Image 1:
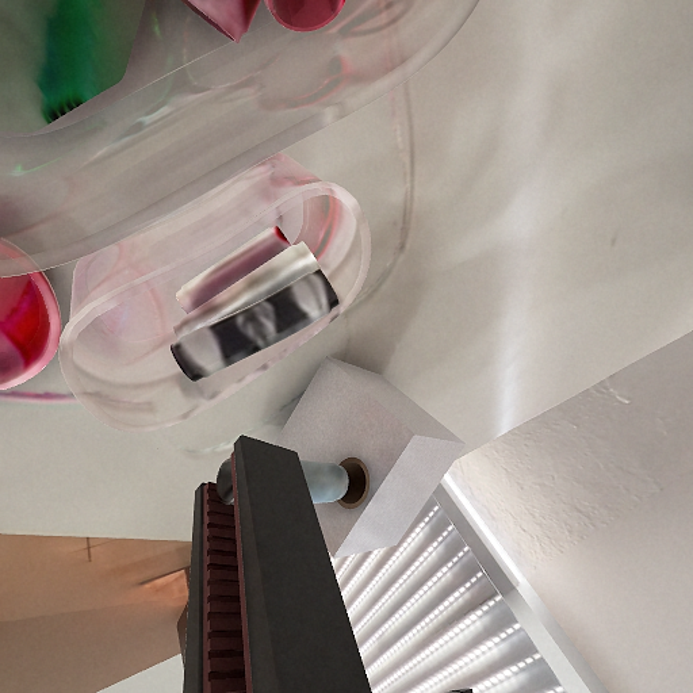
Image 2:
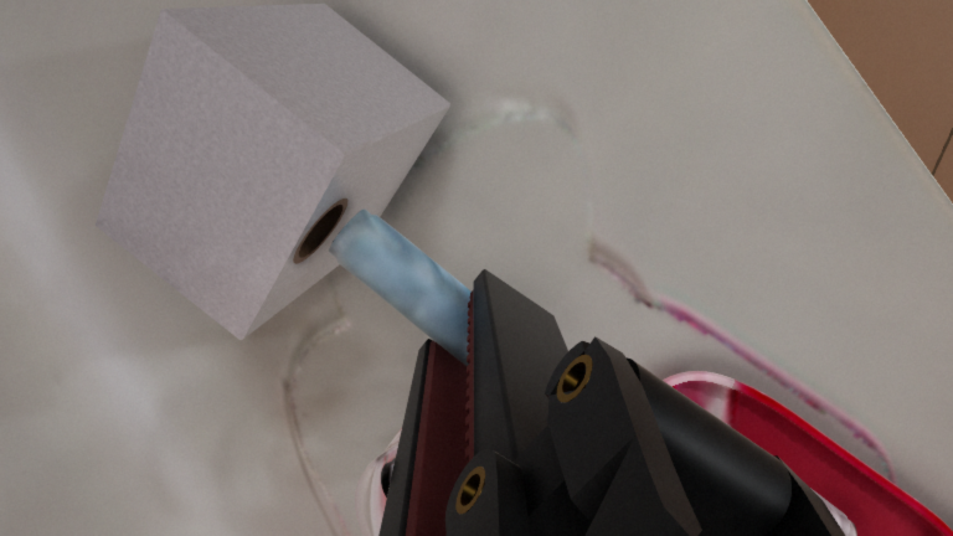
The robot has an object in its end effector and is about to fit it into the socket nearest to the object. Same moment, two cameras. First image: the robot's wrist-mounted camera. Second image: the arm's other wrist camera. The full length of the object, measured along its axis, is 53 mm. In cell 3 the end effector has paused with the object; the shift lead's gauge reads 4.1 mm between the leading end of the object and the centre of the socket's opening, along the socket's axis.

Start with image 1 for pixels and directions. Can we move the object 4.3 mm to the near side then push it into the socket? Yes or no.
Yes. It's already straight, so go ahead.
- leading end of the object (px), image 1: (336, 482)
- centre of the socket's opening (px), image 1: (350, 482)
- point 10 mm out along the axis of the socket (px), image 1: (334, 482)
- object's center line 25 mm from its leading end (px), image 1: (292, 481)
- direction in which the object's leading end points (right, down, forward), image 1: [0.63, 0.27, 0.73]
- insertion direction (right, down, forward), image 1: [0.64, 0.26, 0.73]
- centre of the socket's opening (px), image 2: (321, 231)
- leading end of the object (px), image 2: (345, 229)
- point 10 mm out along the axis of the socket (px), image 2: (352, 256)
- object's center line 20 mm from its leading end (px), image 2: (407, 279)
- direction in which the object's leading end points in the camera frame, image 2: [-0.78, -0.63, -0.01]
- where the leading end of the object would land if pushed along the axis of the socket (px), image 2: (332, 219)
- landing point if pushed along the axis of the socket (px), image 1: (342, 482)
